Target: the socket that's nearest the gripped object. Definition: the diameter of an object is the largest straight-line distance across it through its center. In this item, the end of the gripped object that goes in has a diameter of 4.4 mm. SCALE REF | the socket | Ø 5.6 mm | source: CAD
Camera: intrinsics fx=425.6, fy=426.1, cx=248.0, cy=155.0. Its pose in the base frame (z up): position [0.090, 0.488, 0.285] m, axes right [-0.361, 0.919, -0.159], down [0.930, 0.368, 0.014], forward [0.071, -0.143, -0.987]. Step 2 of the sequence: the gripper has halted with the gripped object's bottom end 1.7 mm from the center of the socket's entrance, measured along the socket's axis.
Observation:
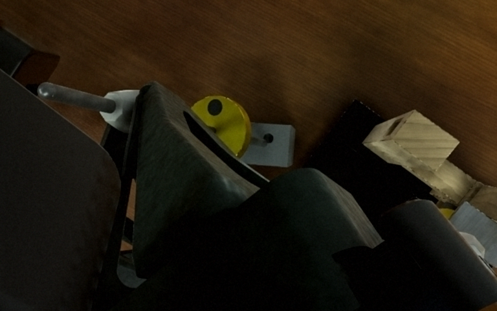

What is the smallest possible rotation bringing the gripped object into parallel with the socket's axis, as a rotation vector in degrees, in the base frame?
[-14, -1, 0]

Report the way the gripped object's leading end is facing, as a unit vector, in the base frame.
[-0.02, 0.24, -0.97]

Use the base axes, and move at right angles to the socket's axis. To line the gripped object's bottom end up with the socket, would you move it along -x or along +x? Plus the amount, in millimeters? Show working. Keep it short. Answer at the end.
Move right ≈ 1.2 mm, along [-0.37, 0.93, 0.00]
Move down in the image ≈ -3.3 mm, along [0.93, 0.37, 0.00]
x: 1.2 × -0.37 + -3.3 × 0.93 = -3.5 mm
So: -x, 3.5 mm

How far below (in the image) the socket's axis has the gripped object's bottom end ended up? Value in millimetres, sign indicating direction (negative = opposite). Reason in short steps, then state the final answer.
Leading end at (265,144), socket at (268,138)
Gap along the axis ≈ 1.7 mm
Pushed straight in, it lands at (266,144)
Its miss has a component of 6.0 px down in the image
Scale that way ≈ 1.8 px/mm
Offset = 6.0 / 1.8 = 3.3 mm
So: +3.3

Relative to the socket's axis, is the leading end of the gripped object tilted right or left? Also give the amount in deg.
right, 13°

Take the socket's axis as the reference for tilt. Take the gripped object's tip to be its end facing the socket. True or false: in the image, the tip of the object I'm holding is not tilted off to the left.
True

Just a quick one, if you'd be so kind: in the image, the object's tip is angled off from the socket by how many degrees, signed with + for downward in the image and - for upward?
+4°

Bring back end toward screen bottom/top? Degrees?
Toward screen bottom, 4°

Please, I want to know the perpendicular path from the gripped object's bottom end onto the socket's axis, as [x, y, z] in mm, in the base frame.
[-3.5, -0.1, 0.0]

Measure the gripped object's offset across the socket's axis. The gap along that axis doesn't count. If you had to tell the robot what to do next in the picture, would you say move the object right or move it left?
I'd say move it right.
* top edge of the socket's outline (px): (268,133)
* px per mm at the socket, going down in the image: 1.8
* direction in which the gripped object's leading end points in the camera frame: [0.38, 0.06, 0.92]
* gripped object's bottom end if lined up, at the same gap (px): (268,138)
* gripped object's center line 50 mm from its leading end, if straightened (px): (252,142)
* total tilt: 14°
